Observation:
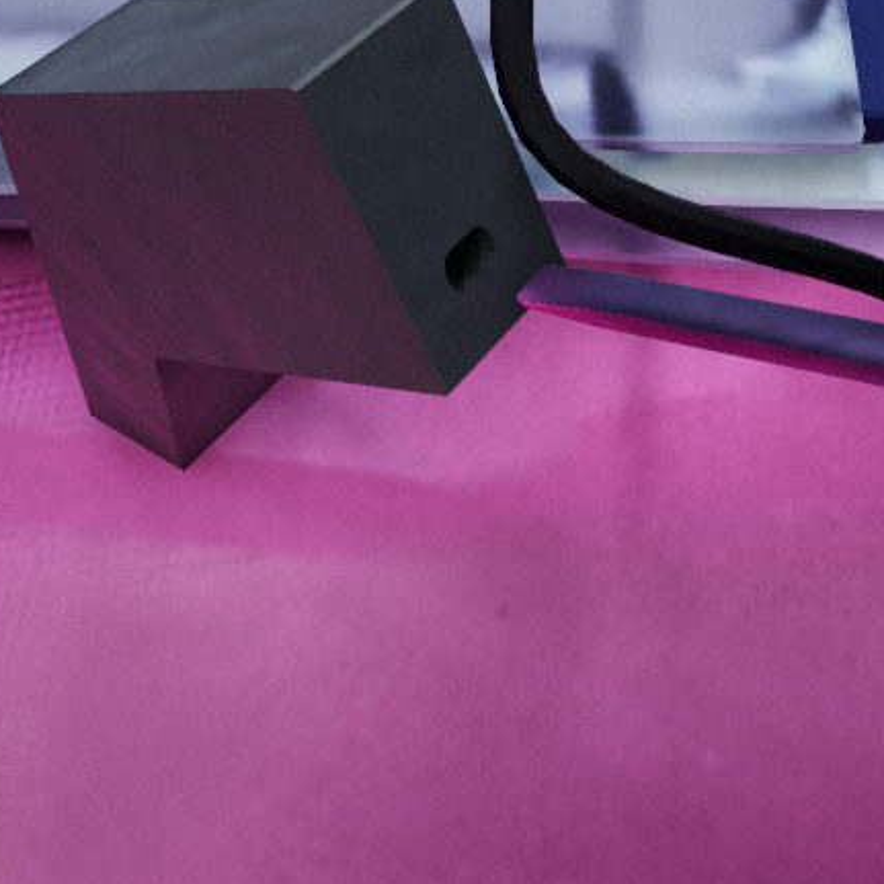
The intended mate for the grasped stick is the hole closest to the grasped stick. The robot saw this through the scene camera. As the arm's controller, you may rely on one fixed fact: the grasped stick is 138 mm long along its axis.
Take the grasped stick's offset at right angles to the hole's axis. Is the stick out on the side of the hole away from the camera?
Yes
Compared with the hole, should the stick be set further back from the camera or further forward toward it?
Further forward
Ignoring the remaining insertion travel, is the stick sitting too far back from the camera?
Yes.
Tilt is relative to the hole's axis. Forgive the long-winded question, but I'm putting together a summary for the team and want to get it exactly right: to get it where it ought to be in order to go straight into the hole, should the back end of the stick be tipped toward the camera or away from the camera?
Toward
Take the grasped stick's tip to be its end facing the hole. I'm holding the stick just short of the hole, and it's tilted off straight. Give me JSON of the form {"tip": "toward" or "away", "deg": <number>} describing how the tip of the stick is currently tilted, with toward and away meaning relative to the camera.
{"tip": "toward", "deg": 10}
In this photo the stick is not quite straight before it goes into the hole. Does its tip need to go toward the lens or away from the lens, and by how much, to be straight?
Away from the lens, 10°
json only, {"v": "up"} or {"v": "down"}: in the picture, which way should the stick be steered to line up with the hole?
{"v": "up"}
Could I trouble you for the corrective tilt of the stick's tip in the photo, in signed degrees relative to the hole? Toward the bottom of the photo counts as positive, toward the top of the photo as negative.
+6°
